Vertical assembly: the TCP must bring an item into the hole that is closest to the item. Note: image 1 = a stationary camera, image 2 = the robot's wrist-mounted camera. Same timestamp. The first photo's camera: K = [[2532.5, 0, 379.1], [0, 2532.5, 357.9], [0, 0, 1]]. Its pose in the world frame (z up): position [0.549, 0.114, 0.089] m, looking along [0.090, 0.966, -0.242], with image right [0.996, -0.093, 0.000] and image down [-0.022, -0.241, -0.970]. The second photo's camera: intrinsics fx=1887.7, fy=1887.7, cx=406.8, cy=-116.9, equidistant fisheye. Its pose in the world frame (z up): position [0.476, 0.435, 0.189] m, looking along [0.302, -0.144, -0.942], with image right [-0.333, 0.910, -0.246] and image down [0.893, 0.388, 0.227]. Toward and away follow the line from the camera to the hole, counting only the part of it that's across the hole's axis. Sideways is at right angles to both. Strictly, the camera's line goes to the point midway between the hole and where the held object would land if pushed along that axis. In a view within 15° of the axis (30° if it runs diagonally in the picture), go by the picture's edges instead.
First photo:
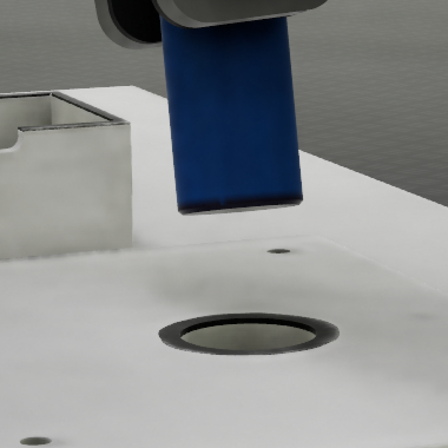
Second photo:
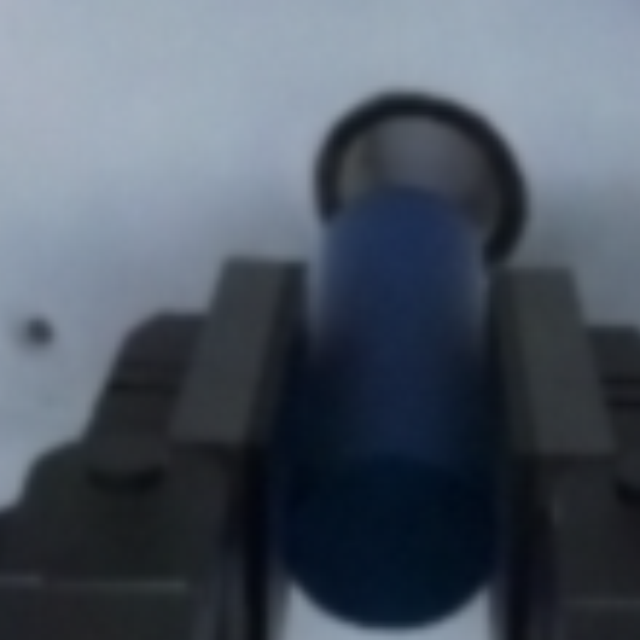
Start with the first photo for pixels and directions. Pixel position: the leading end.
(240, 209)
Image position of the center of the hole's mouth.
(248, 333)
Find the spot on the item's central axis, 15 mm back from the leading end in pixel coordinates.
(229, 88)
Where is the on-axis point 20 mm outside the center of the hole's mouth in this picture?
(246, 174)
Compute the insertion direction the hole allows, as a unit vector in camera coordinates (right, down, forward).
[0.00, 0.97, 0.24]
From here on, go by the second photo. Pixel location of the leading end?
(400, 258)
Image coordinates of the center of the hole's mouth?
(418, 195)
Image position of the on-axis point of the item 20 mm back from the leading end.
(396, 358)
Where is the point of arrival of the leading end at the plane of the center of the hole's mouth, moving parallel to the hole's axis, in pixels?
(437, 197)
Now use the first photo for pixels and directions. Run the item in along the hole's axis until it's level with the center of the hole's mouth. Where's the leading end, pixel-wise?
(242, 330)
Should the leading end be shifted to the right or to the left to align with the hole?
Right
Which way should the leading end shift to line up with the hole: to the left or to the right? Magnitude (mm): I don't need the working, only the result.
0.7 mm right
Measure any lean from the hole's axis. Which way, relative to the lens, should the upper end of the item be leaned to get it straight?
Toward the lens
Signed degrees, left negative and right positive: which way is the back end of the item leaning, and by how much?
-4°
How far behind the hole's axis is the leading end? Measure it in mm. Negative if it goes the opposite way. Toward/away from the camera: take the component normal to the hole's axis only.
1.9
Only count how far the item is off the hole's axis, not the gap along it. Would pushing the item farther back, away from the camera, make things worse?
Yes
